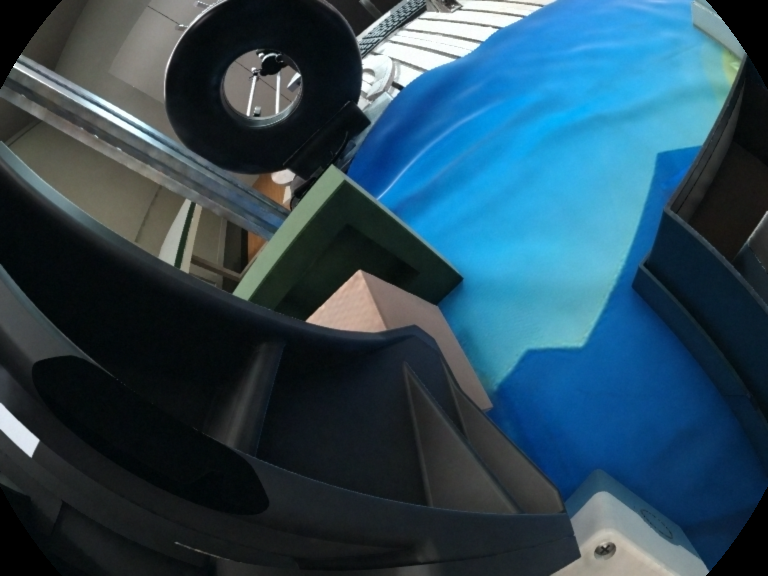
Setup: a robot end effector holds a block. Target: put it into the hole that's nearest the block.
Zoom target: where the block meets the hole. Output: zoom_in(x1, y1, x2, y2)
zoom_in(210, 140, 530, 460)
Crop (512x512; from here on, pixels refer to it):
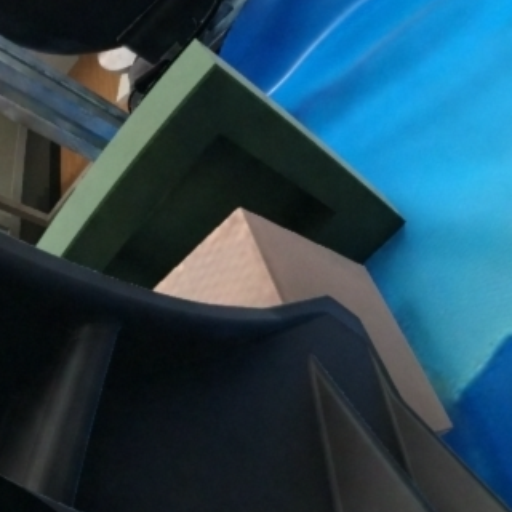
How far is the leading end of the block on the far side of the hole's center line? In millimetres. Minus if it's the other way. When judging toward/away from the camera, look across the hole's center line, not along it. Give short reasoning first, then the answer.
Leading end at (241, 300), hole at (224, 242)
Gap along the axis ≈ 23.1 mm
Pushed straight in, it lands at (215, 247)
Its miss has a component of 0.9 px away from the camera
Scale that way ≈ 2.03 px/mm
Offset = 0.9 / 2.03 = 0.4 mm
Answer: 0.4
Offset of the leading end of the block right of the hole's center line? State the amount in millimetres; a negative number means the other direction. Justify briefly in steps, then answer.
Leading end at (241, 300), hole at (224, 242)
Gap along the axis ≈ 23.1 mm
Pushed straight in, it lands at (215, 247)
Its miss has a component of 10.4 px left
Scale that way ≈ 3.06 px/mm
Offset = 10.4 / 3.06 = 3.4 mm
Answer: -3.4
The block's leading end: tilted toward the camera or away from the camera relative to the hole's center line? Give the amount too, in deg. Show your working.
Leading end at (241, 300)
10 mm back along its center line: (252, 329)
If it were straight, that would be at (254, 326)
The difference has a component of 1.5 px away from the camera
At about 1.79 px/mm, that's 1.5 / 1.79 = 0.8 mm
Its rear end leans asin(0.8 / 10) = 5° that way, so its leading end points toward the camera
Answer: 5° toward
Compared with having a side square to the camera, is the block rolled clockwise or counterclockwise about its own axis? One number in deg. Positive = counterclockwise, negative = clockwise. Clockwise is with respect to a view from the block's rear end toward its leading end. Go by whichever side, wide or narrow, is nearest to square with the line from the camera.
34
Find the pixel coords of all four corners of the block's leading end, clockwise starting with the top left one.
(104, 336), (239, 205), (365, 266), (243, 357)
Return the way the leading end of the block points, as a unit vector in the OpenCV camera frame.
[-0.36, -0.74, 0.57]
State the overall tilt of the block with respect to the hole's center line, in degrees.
7
